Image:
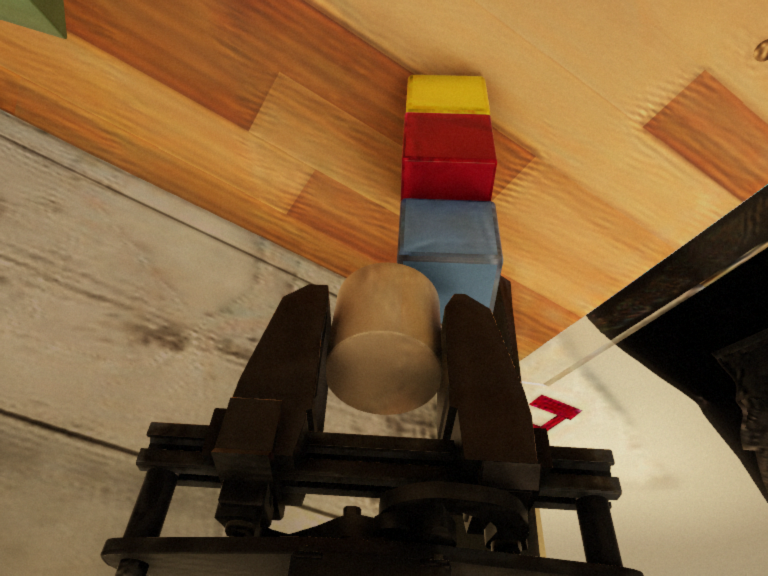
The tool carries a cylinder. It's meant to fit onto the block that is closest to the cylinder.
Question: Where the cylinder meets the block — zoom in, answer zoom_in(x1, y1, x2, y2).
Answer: zoom_in(190, 40, 620, 470)
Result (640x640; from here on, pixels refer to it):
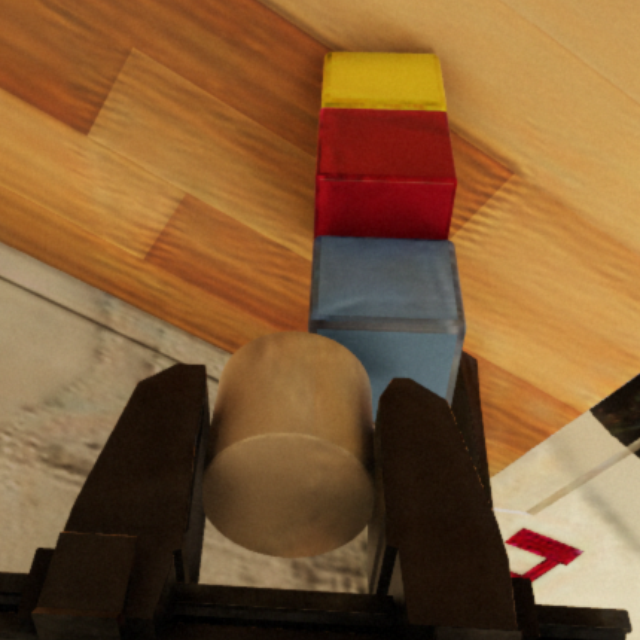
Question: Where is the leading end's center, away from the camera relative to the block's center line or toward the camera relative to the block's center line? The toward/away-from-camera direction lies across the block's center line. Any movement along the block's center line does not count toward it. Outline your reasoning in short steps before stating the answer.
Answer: Leading end at (294, 392), block at (381, 378)
Gap along the axis ≈ 8.3 mm
Pushed straight on, it lands at (297, 362)
Its miss has a component of 14.7 px toward the camera
Scale that way ≈ 3.55 px/mm
Offset = 14.7 / 3.55 = 4.1 mm
=> toward
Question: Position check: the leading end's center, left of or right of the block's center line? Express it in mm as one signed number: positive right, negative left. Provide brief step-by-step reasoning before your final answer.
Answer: Leading end at (294, 392), block at (381, 378)
Gap along the axis ≈ 8.3 mm
Pushed straight on, it lands at (297, 362)
Its miss has a component of 85.1 px left
Scale that way ≈ 5.0 px/mm
Offset = 85.1 / 5.0 = 17.0 mm
=> -17.0
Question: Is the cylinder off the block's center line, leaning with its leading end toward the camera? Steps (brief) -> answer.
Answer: Leading end at (294, 392)
20 mm back along its center line: (289, 464)
If it were straight, that would be at (288, 474)
The difference has a component of 9.6 px toward the camera
At about 3.61 px/mm, that's 9.6 / 3.61 = 2.7 mm
Its rear end leans asin(2.7 / 20) = 8° that way, so its leading end points away from the camera
=> no
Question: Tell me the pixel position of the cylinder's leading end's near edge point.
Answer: (293, 329)
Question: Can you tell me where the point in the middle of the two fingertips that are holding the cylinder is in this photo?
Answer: (293, 407)
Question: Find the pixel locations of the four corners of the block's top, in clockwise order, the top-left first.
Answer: (308, 321), (468, 327), (447, 429), (306, 423)
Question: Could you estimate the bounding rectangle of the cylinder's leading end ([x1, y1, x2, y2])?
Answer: [219, 329, 371, 448]
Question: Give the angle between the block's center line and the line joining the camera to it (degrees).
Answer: 45
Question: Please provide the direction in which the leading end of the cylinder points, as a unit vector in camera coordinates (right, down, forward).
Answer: [0.05, -0.60, 0.80]
